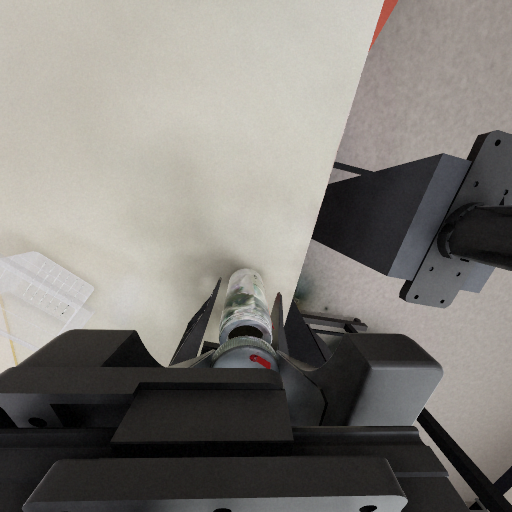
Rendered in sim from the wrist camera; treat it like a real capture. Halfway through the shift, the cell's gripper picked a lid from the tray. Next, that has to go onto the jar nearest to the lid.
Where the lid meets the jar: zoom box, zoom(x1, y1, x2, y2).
zoom(170, 290, 280, 400)
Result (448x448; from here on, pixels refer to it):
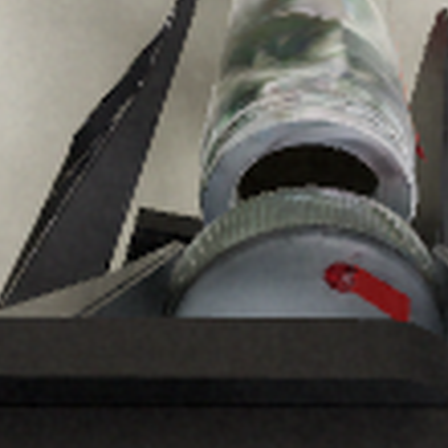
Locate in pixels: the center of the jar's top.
(308, 209)
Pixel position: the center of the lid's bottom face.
(304, 307)
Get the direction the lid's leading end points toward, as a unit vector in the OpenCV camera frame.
[-0.08, -0.17, 0.98]
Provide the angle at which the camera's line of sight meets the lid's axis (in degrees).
42.9 degrees
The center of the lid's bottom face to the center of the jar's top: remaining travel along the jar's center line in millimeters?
15.0 mm
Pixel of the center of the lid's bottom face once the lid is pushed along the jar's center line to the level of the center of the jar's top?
(305, 243)
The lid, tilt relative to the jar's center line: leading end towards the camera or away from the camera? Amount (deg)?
Away, 6.9 degrees
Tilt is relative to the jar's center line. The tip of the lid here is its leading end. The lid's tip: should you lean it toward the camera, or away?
toward
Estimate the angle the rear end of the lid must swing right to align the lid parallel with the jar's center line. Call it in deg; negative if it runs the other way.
-0.9
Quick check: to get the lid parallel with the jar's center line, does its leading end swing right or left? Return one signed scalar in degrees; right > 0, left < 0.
0.9
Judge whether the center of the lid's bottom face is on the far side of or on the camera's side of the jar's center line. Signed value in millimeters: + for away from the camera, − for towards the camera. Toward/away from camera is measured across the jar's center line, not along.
8.9
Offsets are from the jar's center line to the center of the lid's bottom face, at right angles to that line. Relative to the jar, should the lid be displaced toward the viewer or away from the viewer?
Toward the viewer
